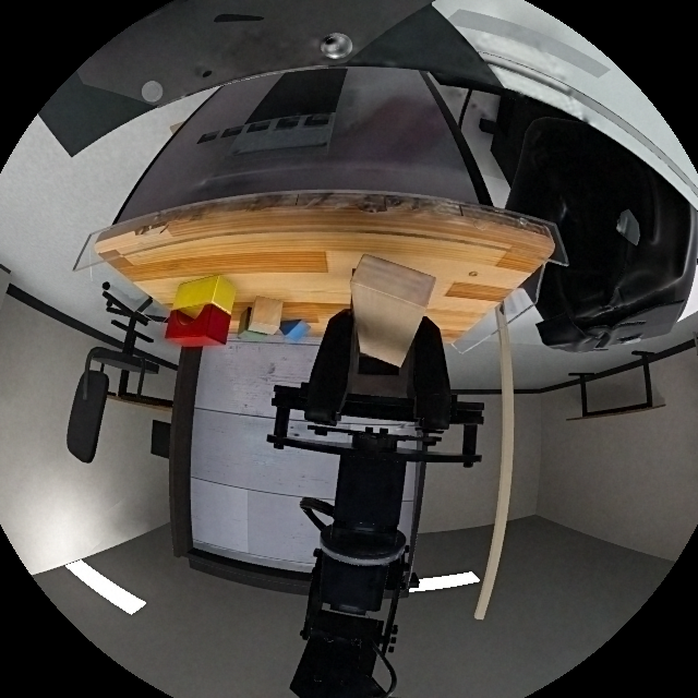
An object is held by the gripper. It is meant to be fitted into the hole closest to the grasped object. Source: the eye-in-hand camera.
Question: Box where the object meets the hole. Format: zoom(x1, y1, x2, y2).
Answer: zoom(320, 270, 450, 400)
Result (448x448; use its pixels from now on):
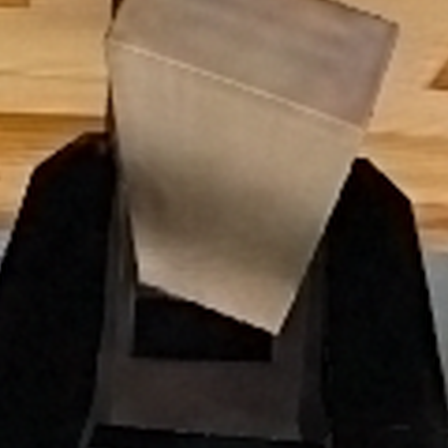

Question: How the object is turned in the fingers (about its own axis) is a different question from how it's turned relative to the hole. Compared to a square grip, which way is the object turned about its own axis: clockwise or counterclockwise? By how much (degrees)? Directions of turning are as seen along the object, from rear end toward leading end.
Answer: 17° clockwise

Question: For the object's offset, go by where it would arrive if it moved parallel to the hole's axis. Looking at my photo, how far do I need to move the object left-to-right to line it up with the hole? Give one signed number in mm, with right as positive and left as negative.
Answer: -3.4 mm

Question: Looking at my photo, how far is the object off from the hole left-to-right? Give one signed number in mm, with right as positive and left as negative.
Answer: +3.4 mm

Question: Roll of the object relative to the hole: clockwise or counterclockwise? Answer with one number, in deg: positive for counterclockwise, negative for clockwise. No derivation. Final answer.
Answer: -21

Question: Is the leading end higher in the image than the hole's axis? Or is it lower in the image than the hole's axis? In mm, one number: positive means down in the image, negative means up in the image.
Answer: -6.7

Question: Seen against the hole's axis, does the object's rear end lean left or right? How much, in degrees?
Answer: 0°
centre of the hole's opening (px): [203, 321]
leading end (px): [221, 274]
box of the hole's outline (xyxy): [127, 280, 278, 362]
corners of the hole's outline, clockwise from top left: [130, 280], [278, 283], [278, 362], [127, 358]
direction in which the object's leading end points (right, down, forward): [0.09, 0.27, 0.96]

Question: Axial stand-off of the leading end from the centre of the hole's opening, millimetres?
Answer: Hard to tell when looking along the axis: roughly 0 to 14 mm. A look from the side would help.
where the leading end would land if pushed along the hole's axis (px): [219, 288]
